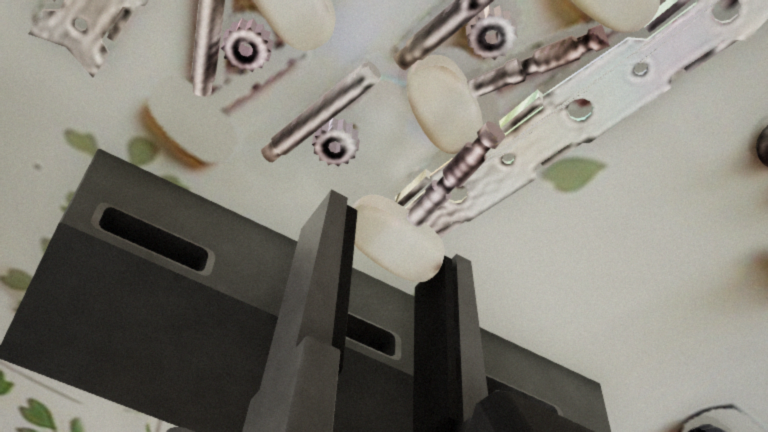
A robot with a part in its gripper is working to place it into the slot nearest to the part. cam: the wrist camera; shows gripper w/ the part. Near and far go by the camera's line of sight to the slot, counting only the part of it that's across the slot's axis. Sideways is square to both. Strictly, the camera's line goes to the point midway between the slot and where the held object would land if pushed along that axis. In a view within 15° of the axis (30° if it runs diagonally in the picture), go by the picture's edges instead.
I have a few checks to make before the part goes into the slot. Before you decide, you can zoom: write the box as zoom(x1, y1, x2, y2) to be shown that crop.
zoom(210, 92, 550, 432)
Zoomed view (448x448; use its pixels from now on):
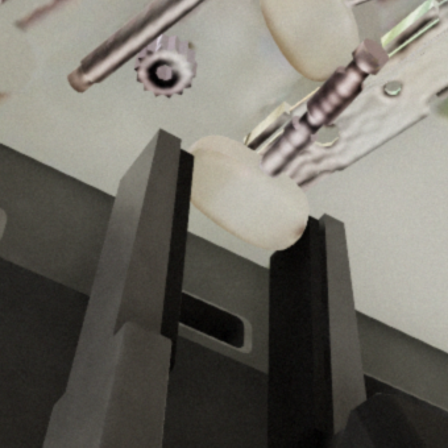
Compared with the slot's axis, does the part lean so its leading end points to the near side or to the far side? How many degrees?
0.2° to the far side
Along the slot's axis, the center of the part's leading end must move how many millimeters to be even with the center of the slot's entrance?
22.3 mm
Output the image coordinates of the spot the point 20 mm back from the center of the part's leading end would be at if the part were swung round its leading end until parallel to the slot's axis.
(285, 138)
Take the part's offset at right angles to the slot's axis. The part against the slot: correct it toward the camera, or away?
away
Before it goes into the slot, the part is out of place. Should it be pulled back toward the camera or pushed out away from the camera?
Pushed out
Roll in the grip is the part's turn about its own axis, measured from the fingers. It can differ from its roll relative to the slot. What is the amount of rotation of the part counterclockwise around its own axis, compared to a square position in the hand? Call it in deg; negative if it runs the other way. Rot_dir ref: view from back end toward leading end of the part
-12.2
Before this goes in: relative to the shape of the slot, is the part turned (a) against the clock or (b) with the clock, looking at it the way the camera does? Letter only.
b
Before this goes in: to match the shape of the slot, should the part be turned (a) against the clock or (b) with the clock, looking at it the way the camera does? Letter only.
a
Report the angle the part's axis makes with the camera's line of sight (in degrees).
55.5
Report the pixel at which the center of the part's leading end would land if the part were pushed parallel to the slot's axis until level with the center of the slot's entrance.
(157, 298)
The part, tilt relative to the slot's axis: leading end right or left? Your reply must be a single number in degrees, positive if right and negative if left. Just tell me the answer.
-2.9
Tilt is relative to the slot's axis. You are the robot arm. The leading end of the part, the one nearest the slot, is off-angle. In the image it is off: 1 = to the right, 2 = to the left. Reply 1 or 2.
2
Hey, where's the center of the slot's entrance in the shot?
(186, 309)
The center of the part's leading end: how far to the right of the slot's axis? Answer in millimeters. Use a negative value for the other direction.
-5.2
